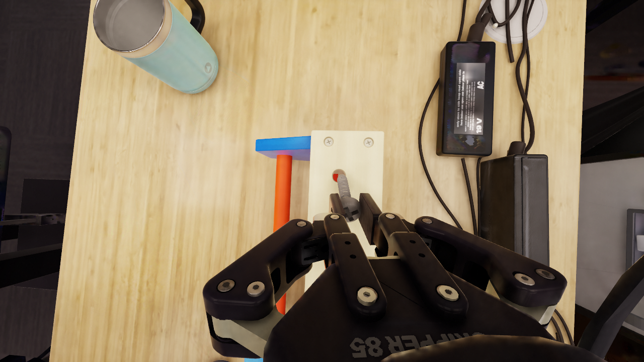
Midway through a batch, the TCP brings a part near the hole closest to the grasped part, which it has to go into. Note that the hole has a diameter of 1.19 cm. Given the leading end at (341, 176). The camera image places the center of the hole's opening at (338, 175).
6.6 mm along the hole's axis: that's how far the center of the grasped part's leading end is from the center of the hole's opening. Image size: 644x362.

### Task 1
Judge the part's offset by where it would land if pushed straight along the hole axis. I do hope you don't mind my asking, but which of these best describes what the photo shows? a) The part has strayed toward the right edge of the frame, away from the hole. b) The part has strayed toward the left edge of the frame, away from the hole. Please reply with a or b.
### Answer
a

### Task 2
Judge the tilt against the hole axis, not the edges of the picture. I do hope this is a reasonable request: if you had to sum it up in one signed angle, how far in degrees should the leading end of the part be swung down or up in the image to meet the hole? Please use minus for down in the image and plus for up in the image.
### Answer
-37.0°

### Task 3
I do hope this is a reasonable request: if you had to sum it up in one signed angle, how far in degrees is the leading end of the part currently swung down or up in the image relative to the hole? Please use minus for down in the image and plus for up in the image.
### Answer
+37.0°

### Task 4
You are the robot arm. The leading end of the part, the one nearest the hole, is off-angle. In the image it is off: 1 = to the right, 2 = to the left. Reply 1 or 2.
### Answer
2

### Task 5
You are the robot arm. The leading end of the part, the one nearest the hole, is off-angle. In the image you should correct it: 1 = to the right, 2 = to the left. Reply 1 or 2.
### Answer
1

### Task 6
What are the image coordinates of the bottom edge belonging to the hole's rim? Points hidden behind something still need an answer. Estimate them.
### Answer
(338, 182)

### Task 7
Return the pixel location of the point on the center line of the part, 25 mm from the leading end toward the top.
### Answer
(344, 193)

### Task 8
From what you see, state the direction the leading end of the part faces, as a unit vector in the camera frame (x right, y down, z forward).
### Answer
[-0.03, -0.56, 0.82]

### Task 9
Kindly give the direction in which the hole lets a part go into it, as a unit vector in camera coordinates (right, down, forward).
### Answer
[0.09, 0.05, 0.99]

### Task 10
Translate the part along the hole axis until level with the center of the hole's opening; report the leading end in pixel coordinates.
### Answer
(341, 177)
